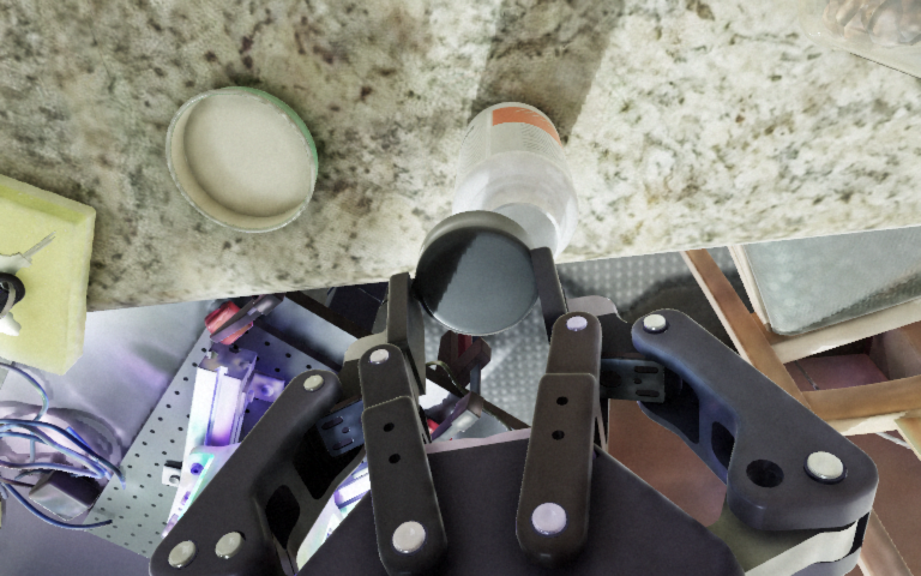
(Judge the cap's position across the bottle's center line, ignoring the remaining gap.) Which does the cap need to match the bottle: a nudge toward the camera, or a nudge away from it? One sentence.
It needs a nudge away from the camera.
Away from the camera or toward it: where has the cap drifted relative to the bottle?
Toward it
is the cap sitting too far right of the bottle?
no
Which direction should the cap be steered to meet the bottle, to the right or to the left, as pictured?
It should be steered to the right.
